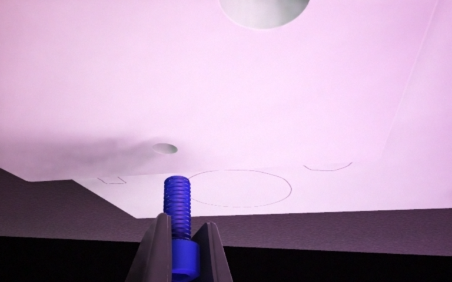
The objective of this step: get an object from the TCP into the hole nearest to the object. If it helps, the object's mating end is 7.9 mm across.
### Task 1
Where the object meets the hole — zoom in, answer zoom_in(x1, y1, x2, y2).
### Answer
zoom_in(60, 32, 310, 282)
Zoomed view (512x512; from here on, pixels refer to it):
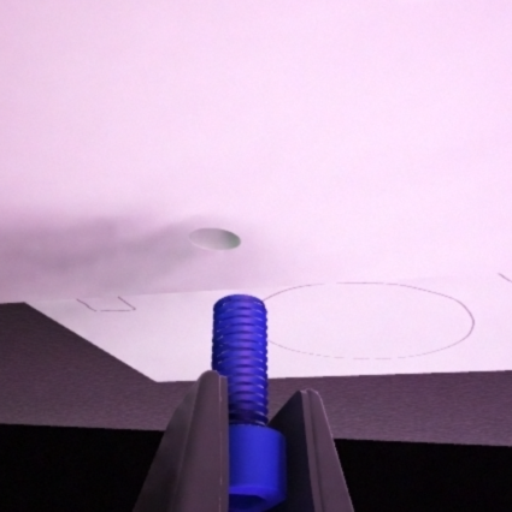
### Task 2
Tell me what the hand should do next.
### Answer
Tilt the object's tail end 4° to the left and 9° further from the camera, pivoting on its leading end. Move the object 5.2 mm to the left and 14.0 mm further from the camera. Then guide it straight in.
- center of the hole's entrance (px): (214, 240)
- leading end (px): (240, 307)
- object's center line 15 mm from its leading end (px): (238, 404)
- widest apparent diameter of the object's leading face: 54 px
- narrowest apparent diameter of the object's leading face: 26 px
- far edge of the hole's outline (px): (214, 250)
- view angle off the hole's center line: 65°
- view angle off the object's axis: 60°
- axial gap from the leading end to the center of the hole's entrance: 17.2 mm
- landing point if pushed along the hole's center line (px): (250, 206)
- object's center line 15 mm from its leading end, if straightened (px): (230, 409)
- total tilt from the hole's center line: 10°
